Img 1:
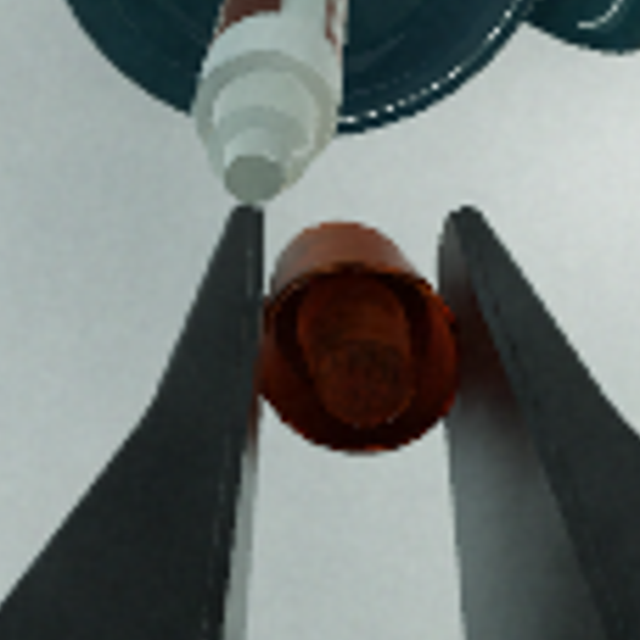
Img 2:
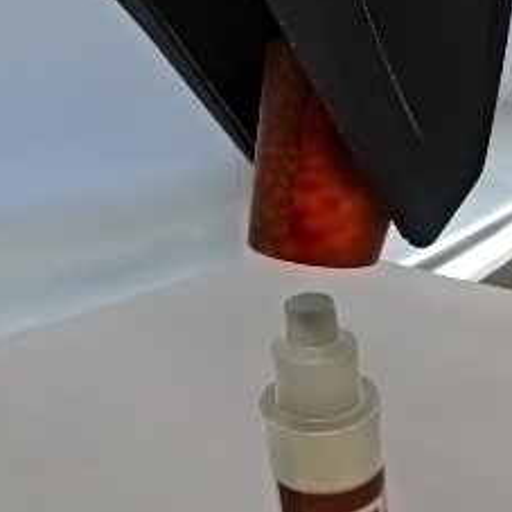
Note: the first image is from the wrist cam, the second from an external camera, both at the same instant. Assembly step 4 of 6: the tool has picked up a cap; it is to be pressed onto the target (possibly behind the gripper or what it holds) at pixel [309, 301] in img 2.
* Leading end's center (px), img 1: (343, 287)
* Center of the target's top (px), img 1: (254, 179)
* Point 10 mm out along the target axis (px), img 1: (250, 227)
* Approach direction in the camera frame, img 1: [0.03, -0.58, 0.82]
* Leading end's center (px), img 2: (313, 253)
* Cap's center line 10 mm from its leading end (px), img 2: (325, 162)
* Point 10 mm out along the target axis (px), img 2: (304, 230)
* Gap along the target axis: 11.0 mm
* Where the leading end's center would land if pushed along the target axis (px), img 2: (318, 341)
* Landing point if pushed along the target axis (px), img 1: (341, 231)

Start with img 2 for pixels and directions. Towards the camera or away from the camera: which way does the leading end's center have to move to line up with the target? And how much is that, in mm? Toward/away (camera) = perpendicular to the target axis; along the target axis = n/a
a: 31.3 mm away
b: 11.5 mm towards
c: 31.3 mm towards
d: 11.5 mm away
d

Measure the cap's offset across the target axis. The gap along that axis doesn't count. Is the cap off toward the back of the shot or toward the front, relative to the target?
Toward the front

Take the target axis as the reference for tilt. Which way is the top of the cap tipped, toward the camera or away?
away

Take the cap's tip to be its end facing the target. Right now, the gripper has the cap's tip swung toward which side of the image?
Left

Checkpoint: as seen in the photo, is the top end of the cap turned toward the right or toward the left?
right

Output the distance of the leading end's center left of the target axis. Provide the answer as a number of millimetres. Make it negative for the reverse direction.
-0.8

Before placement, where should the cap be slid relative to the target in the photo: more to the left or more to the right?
It should be slid more to the left.

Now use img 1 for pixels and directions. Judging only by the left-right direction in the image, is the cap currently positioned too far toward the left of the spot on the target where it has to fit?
No

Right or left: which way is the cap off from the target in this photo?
It's off to the right.
